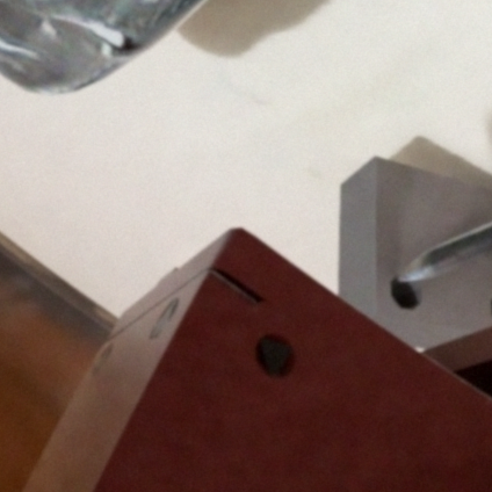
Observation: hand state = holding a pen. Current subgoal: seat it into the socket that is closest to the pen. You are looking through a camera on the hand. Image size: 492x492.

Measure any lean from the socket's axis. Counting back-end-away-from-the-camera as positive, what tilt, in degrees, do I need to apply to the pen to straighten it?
-3 degrees

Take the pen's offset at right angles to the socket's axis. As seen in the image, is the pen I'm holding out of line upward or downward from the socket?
upward

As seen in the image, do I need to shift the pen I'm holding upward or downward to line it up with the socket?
downward

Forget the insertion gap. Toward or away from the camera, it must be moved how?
Away from the camera

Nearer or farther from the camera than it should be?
nearer

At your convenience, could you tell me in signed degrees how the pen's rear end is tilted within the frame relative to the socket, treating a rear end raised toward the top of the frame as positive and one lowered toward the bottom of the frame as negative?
-4°
